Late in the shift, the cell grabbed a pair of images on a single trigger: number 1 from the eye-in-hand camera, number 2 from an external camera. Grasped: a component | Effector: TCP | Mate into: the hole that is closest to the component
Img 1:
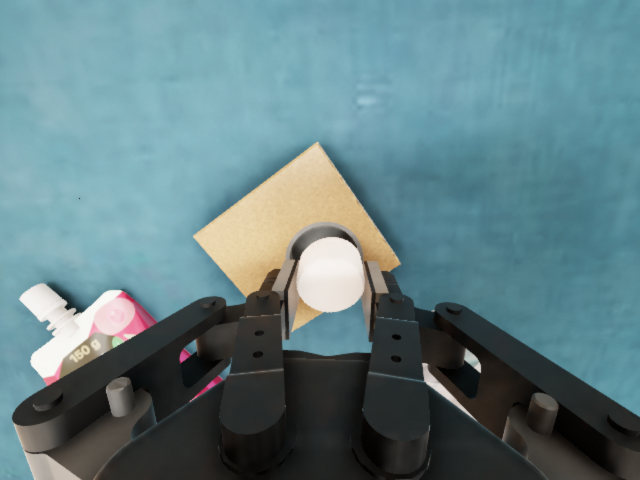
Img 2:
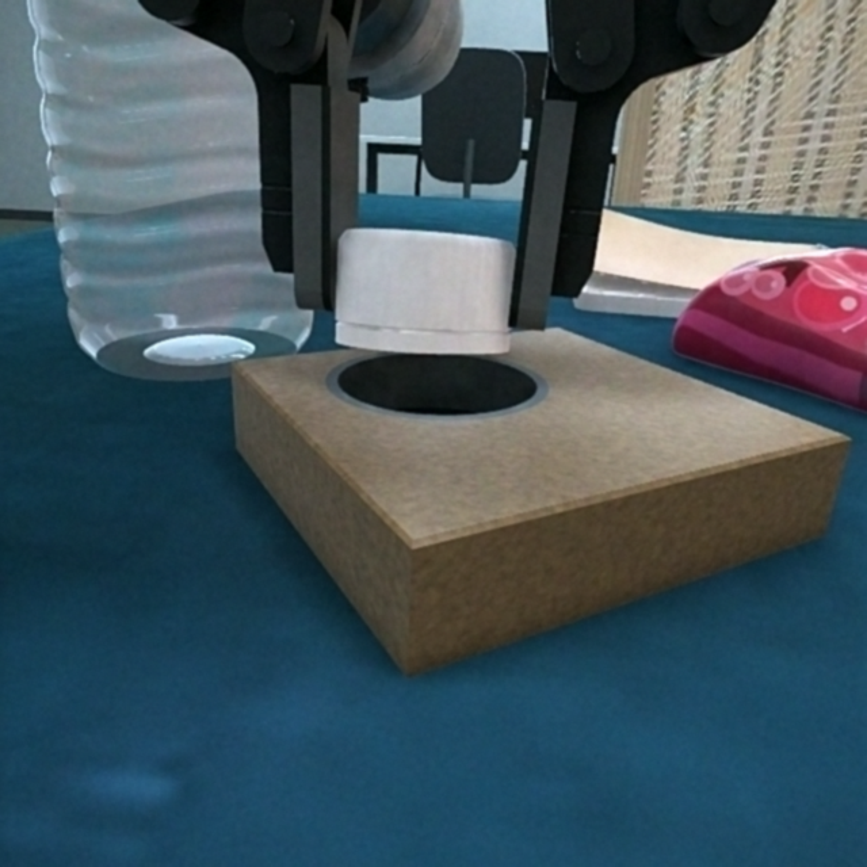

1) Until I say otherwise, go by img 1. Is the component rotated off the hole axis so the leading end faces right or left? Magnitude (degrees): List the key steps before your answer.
Leading end at (330, 263)
20 mm back along its center line: (330, 286)
If it were straight, that would be at (330, 280)
The difference has a component of 0.5 px left
At about 2.16 px/mm, that's 0.5 / 2.16 = 0.2 mm
Its back end leans asin(0.2 / 20) = 1° that way, so its leading end points right
=> right, 1°
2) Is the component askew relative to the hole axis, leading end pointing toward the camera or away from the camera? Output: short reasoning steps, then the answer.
If it were straight, the component would be seen about 22° from end-on
It's seen about 32° from end-on
Its back end leans 32 - 22 = 10° away from the camera, so its leading end points toward the camera
=> toward
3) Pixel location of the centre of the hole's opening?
(324, 259)
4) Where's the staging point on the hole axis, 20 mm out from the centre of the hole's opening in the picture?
(323, 274)
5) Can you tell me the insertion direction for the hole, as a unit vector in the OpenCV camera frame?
[0.02, -0.30, 0.95]
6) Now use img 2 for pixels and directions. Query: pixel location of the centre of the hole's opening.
(437, 380)
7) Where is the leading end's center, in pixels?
(421, 348)
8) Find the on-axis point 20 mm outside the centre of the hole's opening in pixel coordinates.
(442, 274)
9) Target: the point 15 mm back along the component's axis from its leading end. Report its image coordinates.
(427, 266)
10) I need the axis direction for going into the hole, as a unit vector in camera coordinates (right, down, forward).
[-0.04, 0.93, 0.38]
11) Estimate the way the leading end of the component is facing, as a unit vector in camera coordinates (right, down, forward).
[-0.08, 0.98, 0.21]
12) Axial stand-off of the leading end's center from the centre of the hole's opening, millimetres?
5.9 mm
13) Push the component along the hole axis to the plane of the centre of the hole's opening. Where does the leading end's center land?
(420, 378)
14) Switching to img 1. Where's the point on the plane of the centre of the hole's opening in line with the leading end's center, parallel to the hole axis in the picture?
(330, 259)
